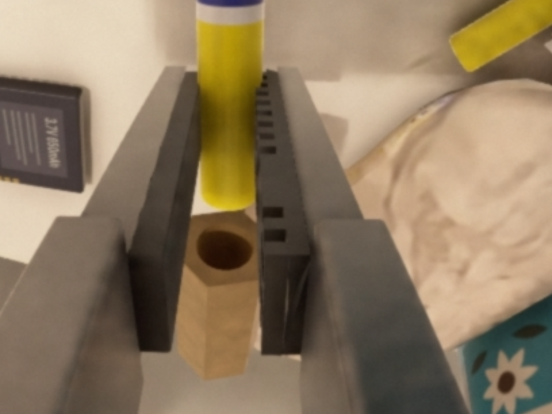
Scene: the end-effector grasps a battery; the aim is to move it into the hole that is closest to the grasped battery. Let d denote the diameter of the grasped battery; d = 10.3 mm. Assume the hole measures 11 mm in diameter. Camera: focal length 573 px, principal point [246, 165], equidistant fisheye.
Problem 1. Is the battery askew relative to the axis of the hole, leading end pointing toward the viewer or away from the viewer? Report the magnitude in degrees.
17° toward
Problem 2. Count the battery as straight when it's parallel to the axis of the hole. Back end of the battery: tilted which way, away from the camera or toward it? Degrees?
Away from the camera, 17°
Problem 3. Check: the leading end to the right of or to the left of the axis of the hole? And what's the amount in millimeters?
0 mm
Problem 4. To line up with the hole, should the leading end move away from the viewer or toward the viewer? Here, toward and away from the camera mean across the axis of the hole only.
toward
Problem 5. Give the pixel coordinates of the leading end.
[229, 197]
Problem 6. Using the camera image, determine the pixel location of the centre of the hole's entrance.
[225, 246]
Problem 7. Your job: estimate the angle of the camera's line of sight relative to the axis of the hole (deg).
36
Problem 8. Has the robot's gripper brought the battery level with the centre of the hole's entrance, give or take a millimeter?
no
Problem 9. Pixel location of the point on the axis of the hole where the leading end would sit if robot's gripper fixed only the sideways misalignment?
[228, 207]
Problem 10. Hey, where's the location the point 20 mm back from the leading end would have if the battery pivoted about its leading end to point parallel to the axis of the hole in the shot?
[236, 112]
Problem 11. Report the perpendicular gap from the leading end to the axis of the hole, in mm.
2
